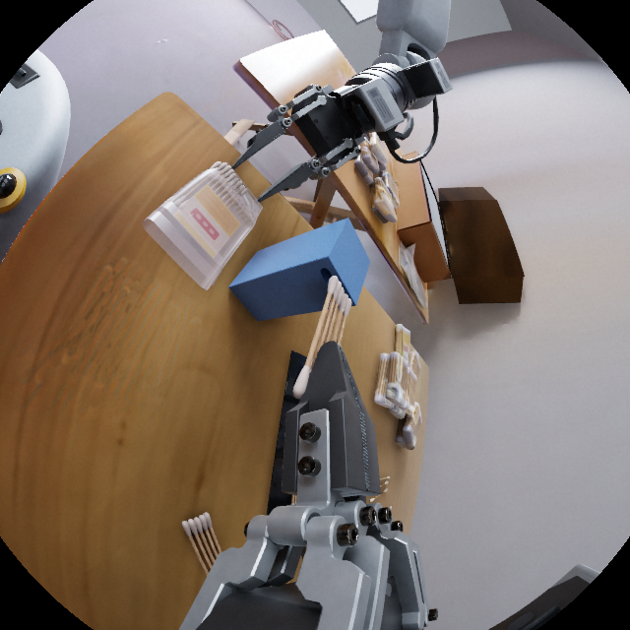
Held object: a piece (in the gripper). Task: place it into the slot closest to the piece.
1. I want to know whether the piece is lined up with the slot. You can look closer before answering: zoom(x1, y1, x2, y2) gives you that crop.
zoom(290, 260, 400, 370)
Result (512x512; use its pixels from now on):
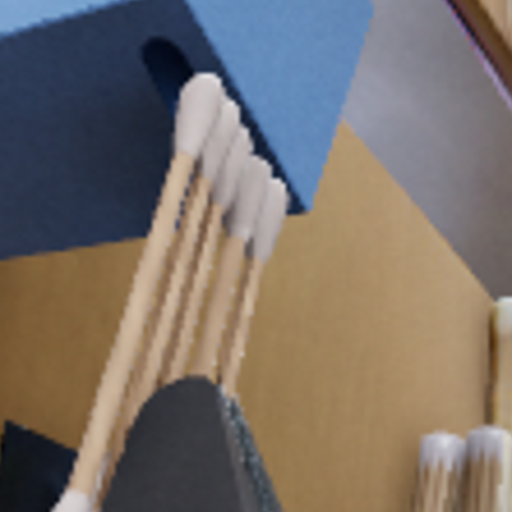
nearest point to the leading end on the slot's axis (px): (182, 131)
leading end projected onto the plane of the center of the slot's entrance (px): (248, 110)
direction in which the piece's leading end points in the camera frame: [0.24, -0.70, 0.67]

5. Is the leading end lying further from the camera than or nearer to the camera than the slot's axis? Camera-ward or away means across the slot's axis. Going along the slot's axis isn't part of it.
nearer
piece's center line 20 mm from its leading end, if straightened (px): (190, 256)
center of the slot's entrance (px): (191, 109)
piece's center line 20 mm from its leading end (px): (207, 254)
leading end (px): (240, 132)

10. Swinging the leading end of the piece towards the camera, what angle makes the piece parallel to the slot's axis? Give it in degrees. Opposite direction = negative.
3.8

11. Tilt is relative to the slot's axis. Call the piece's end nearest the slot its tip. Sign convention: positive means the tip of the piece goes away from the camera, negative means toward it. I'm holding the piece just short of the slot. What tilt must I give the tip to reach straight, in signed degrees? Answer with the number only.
-3.8
